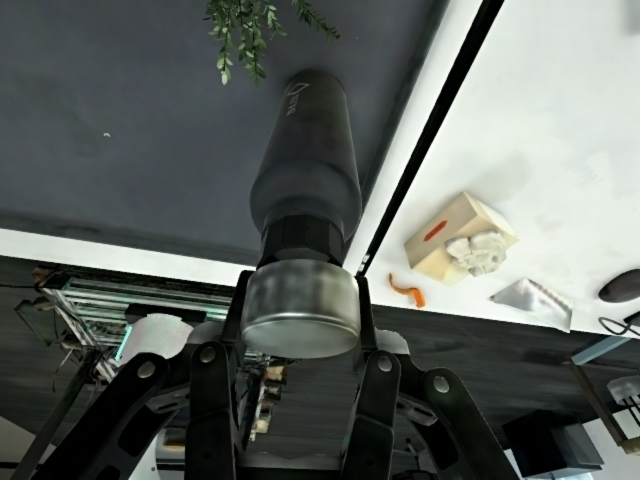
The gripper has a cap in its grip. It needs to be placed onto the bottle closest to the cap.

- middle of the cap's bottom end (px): x=303, y=289
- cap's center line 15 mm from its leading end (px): x=301, y=320
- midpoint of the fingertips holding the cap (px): x=304, y=281
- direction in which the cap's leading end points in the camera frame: [0.00, -0.79, 0.62]
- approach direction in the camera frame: [0.01, -0.68, 0.73]
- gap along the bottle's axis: 1.23 cm
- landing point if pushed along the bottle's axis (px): x=304, y=269
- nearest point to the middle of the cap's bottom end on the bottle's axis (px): x=298, y=295
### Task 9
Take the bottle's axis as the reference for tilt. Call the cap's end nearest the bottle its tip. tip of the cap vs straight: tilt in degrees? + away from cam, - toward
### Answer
-9°
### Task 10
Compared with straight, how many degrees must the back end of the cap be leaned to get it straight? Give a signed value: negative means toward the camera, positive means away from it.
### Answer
-9°
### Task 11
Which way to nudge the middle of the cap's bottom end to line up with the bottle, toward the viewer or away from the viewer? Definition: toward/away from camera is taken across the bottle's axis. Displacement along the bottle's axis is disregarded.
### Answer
away
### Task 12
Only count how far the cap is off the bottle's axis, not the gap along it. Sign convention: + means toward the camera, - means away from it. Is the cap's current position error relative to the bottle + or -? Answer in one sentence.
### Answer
The error is +.
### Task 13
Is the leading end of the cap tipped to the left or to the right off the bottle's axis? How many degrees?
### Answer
1° left
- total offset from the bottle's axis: 0.57 cm
